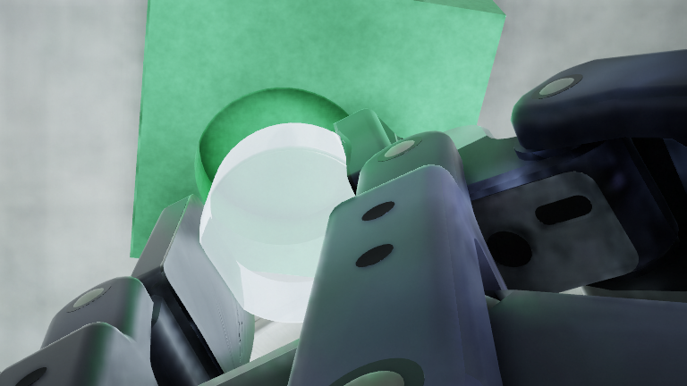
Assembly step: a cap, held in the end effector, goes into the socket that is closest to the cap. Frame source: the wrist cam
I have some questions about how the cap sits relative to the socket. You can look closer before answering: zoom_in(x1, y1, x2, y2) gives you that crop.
zoom_in(50, 0, 430, 380)
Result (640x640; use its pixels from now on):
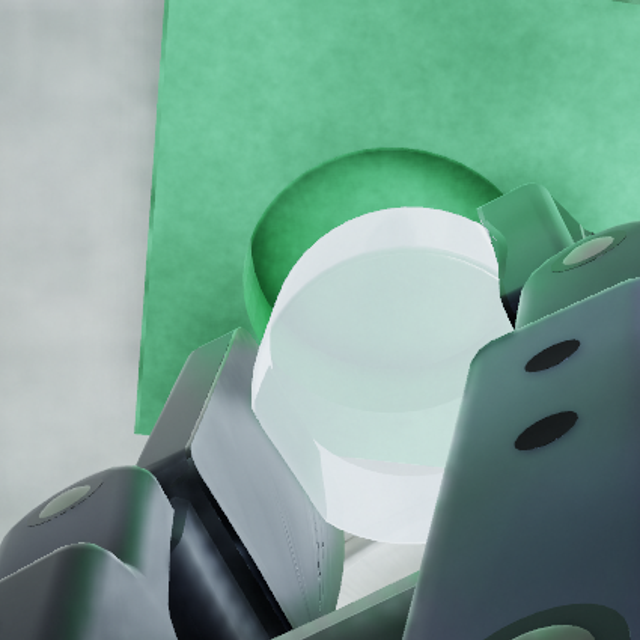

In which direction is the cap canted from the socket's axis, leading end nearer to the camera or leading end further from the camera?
further

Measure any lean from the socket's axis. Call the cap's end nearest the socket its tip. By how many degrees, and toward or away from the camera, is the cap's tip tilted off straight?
11 degrees, away from the camera.

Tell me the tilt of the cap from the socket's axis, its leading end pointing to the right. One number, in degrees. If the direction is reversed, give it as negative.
1

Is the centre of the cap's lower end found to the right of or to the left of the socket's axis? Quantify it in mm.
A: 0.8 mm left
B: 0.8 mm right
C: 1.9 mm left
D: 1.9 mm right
D

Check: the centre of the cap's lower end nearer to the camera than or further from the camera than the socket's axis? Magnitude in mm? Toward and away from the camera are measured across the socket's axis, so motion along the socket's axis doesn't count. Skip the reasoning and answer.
0.2 mm nearer

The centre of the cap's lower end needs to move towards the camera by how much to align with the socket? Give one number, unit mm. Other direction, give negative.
-0.2
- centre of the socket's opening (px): (392, 286)
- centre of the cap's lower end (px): (411, 345)
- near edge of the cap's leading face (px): (408, 207)
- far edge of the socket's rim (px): (396, 412)
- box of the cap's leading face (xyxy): [270, 207, 551, 476]
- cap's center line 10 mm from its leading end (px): (411, 375)
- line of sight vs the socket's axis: 26 degrees
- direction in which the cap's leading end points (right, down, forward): [-0.06, -0.28, 0.96]
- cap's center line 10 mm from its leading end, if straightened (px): (413, 393)
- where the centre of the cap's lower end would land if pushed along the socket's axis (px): (409, 284)
